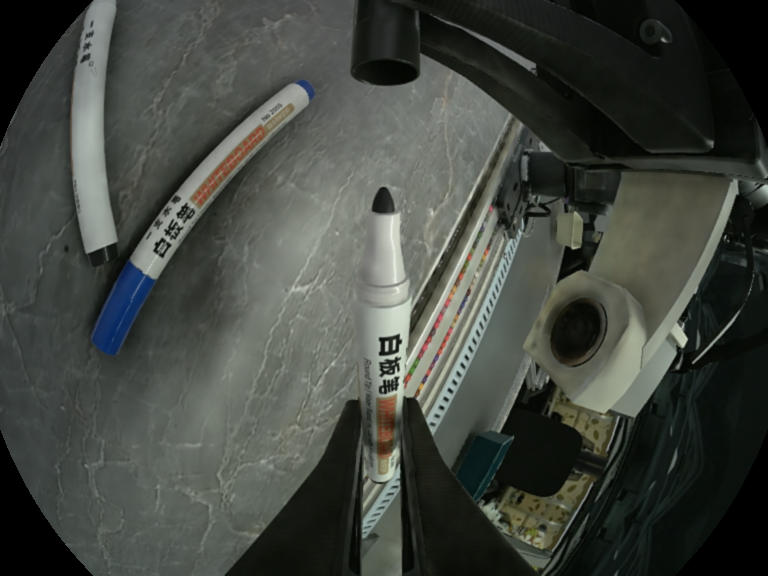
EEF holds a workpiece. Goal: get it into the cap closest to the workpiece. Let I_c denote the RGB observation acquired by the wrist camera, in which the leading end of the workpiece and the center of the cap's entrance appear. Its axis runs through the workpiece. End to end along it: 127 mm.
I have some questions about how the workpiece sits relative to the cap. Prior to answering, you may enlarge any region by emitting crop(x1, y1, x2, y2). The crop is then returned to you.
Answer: crop(170, 0, 580, 410)
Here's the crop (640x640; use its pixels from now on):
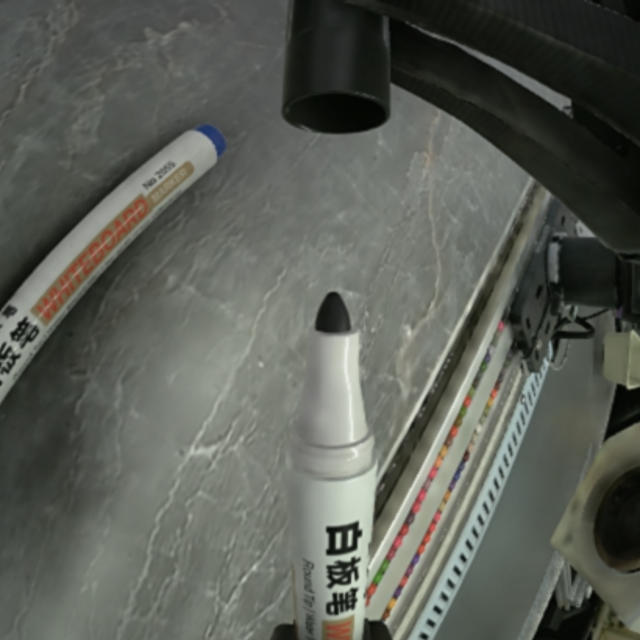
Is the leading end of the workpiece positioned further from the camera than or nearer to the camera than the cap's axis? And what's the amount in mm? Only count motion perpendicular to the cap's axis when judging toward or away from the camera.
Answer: 0 mm
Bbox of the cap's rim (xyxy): [288, 94, 383, 132]
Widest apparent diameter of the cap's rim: 96 px
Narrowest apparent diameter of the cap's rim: 37 px
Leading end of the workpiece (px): [333, 291]
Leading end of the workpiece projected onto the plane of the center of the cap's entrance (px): [336, 115]
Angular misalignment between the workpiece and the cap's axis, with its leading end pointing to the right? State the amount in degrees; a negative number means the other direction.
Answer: 0
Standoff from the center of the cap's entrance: 24 mm
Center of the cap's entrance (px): [335, 115]
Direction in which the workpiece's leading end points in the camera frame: [0.01, -0.86, -0.50]
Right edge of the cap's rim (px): [383, 117]
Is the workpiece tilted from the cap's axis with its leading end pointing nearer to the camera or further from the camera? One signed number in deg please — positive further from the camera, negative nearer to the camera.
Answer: -12
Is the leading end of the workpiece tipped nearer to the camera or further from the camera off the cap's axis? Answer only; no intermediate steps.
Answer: Nearer
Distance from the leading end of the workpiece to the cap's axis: 0 mm
